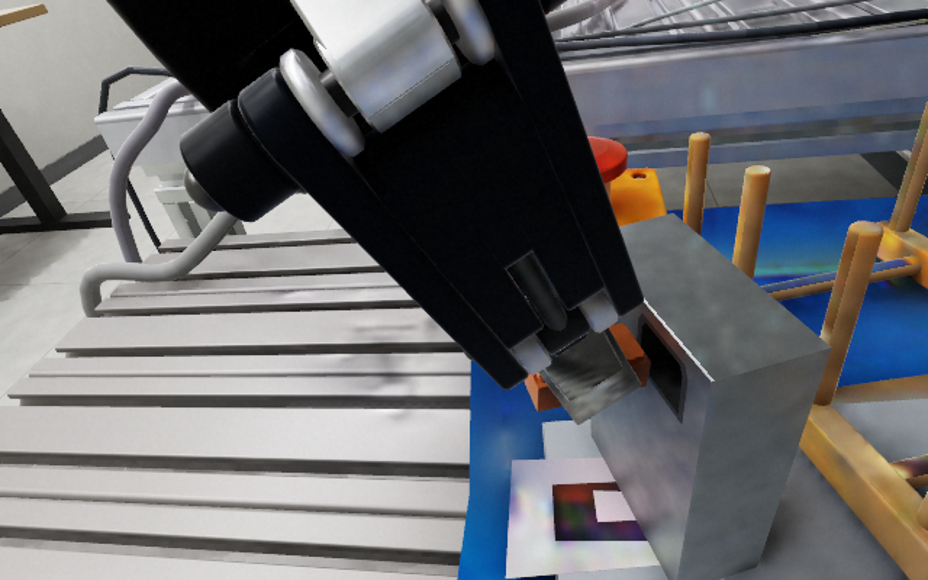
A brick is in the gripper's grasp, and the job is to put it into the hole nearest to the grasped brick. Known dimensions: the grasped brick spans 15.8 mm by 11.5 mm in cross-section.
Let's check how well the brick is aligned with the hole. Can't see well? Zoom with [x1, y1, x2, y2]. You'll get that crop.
[490, 220, 730, 460]
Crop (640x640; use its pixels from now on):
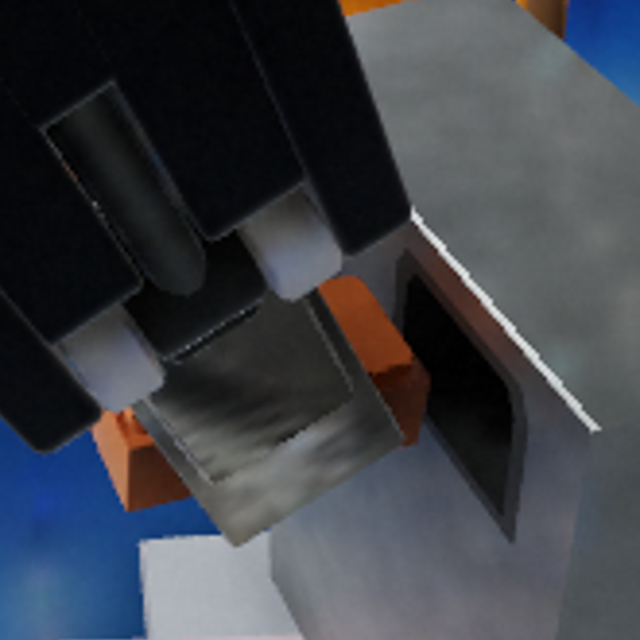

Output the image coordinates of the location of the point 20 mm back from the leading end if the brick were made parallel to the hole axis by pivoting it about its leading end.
[210, 402]

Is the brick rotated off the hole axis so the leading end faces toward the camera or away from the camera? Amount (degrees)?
away, 3°

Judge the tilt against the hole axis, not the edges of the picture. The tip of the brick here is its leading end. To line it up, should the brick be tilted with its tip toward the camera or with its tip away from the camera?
Tilt it 3° with its tip toward the camera.

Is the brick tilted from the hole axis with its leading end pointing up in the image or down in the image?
down

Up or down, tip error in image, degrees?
Down 3°

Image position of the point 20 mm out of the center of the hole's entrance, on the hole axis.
[267, 439]

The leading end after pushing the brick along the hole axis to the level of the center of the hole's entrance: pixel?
[417, 344]

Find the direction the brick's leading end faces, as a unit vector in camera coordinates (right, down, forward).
[0.97, -0.19, 0.14]

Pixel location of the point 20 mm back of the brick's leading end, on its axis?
[211, 392]

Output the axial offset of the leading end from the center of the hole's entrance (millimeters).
2.9 mm

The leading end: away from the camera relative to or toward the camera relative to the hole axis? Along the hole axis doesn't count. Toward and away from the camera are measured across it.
away

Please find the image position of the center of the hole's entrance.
[453, 387]
